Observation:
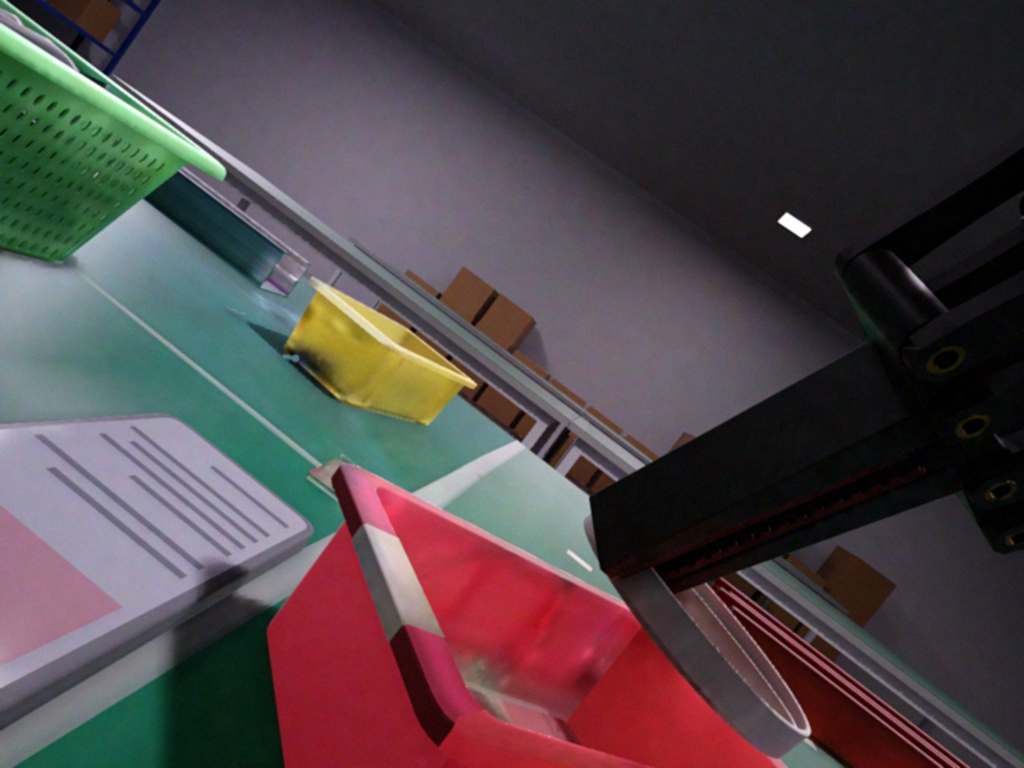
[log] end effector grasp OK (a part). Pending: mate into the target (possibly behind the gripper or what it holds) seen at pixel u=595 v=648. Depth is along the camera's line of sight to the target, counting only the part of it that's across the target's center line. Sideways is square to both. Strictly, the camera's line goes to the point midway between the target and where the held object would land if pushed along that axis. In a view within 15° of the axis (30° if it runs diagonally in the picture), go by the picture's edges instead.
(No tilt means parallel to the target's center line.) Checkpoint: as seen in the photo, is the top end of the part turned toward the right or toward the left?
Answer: right
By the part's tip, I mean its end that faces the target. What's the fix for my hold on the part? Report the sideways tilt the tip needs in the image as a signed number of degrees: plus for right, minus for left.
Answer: 11°
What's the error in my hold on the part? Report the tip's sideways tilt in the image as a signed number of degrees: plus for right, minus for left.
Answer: -11°
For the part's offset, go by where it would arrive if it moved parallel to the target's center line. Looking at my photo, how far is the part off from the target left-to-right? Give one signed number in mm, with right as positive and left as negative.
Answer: +12.1 mm
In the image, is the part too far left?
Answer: No
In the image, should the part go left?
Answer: Yes
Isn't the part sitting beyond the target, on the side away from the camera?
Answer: Yes
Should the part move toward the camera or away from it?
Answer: toward
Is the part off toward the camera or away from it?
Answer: away
